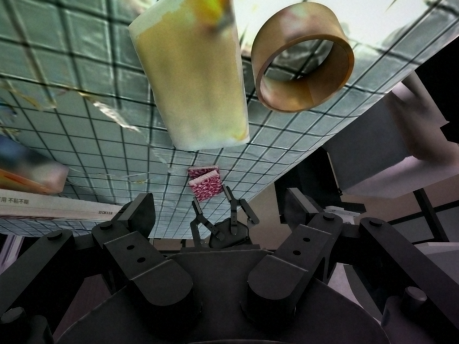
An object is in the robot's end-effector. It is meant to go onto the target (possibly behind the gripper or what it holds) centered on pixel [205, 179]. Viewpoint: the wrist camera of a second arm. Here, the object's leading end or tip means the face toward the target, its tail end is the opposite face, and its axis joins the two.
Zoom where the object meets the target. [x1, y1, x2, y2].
[150, 130, 250, 230]
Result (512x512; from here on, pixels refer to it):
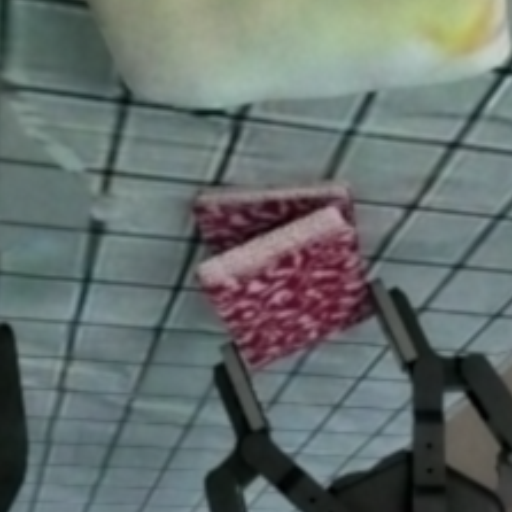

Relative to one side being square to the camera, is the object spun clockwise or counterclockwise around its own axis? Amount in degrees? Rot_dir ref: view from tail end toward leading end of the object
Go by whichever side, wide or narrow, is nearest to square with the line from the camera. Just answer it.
0°

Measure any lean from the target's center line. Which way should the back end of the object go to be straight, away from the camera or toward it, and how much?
Away from the camera, 4 degrees.

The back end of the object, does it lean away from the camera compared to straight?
No

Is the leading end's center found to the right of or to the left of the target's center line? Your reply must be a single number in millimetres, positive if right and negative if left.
+0.4

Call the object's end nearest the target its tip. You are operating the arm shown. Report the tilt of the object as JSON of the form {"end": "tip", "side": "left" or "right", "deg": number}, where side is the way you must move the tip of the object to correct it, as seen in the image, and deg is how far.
{"end": "tip", "side": "right", "deg": 21}

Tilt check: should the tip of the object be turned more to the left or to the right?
right

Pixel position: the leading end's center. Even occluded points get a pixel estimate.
(285, 284)

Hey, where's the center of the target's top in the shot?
(284, 251)

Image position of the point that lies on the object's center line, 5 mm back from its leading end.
(290, 294)

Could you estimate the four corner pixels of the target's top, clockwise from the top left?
(187, 205), (345, 193), (366, 290), (233, 300)

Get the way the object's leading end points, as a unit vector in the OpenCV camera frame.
[-0.41, -0.79, 0.45]

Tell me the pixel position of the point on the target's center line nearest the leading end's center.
(284, 283)

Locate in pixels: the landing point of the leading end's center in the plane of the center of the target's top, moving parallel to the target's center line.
(285, 252)

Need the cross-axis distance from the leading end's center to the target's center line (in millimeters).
0.5 mm
